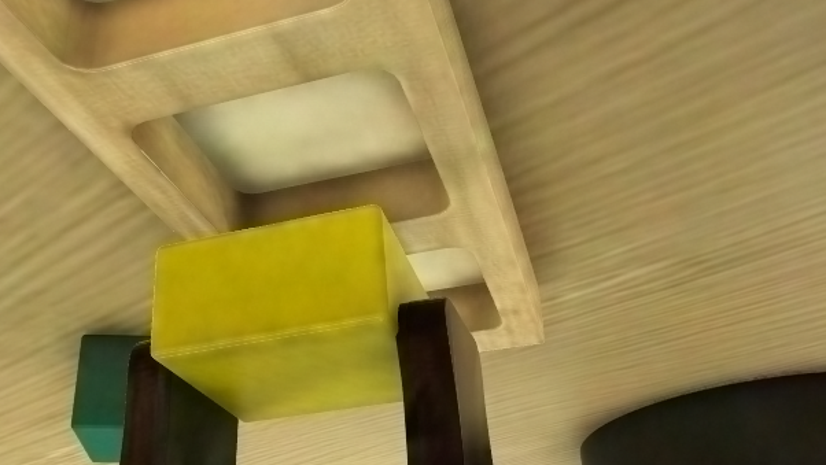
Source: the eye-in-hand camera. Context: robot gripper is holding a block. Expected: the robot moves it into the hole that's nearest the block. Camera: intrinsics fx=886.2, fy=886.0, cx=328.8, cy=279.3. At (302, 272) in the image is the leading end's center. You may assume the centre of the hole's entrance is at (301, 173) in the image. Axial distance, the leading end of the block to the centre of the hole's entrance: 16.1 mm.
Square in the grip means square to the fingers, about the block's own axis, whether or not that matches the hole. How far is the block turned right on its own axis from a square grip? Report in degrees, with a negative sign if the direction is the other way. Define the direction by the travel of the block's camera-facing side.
2
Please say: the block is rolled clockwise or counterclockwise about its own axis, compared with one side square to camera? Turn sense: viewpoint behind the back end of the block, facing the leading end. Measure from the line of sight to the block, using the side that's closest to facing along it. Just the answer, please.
counterclockwise
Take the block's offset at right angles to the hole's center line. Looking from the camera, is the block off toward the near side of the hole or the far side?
Far side
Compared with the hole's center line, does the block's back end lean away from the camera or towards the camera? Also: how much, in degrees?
0°
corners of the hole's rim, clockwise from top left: (120, 127), (392, 63), (455, 212), (236, 252)
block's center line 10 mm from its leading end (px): (303, 335)
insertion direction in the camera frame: [-0.01, -0.89, 0.45]
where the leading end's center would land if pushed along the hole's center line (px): (302, 179)
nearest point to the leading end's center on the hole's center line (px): (301, 267)
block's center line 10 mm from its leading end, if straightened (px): (302, 335)
